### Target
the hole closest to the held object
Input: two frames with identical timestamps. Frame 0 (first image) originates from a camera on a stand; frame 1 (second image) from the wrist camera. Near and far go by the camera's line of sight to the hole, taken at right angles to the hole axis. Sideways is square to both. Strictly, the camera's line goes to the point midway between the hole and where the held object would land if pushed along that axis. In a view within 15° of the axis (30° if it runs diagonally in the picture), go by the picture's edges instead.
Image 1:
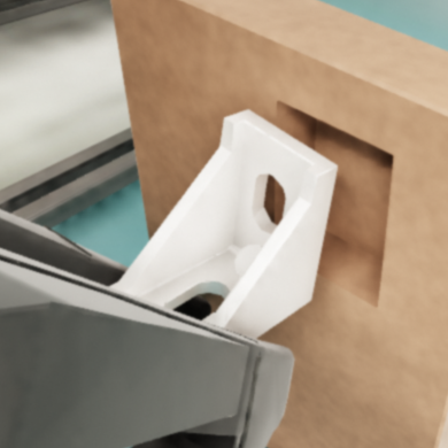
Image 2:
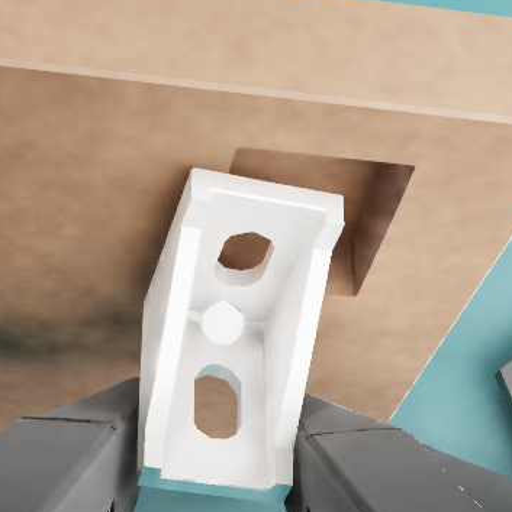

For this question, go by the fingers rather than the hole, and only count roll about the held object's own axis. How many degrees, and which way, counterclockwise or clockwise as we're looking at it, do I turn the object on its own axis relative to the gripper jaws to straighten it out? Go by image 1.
13 degrees counterclockwise

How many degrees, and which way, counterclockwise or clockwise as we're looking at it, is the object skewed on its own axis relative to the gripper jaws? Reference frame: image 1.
13 degrees clockwise

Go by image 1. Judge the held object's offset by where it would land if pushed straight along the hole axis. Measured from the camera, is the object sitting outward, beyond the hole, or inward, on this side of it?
Outward

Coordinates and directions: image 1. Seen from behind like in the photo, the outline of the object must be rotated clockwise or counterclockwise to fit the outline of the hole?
counterclockwise

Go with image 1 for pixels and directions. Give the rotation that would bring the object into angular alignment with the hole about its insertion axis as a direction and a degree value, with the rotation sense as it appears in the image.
anticlockwise 5 deg

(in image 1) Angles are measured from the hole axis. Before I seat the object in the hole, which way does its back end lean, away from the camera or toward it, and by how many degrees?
Toward the camera, by 4 degrees.

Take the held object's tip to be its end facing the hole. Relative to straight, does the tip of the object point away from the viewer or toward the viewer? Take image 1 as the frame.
away

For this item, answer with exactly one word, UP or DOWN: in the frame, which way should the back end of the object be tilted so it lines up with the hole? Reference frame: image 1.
DOWN

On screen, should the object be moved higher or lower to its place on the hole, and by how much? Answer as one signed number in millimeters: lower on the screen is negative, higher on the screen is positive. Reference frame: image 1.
-4.6 mm
